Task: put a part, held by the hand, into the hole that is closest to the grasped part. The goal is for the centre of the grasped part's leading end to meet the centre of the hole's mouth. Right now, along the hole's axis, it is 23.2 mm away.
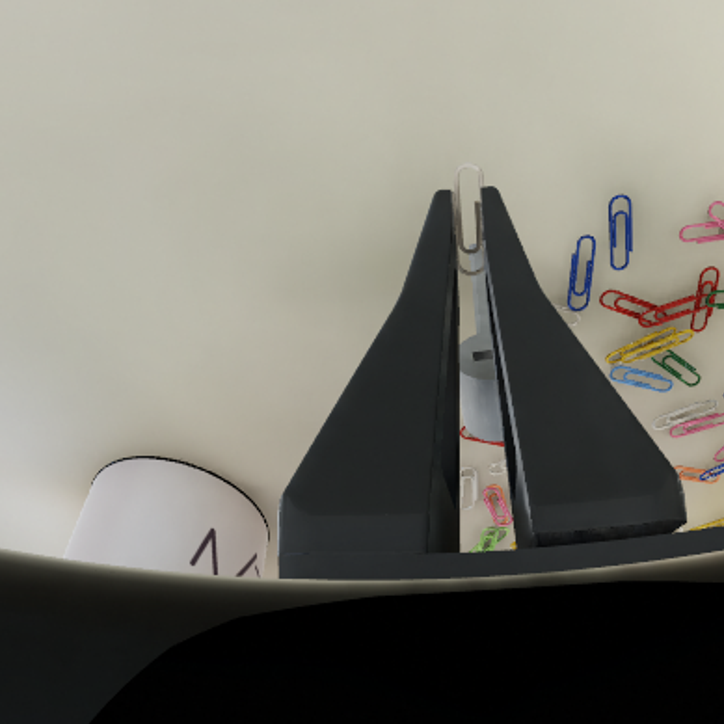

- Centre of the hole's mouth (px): (491, 354)
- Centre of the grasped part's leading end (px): (472, 275)
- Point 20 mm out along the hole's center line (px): (483, 286)
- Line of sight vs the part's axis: 58°
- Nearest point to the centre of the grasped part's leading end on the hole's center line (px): (481, 274)
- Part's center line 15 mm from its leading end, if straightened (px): (464, 216)
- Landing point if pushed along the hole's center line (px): (483, 355)
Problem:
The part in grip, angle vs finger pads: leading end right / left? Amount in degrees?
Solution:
0°
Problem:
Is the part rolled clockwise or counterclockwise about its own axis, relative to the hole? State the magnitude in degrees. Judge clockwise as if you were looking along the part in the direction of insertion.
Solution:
Clockwise, 4°
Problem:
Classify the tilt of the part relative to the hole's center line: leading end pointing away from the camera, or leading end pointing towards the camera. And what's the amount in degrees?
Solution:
0°
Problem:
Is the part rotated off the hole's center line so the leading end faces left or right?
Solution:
Left
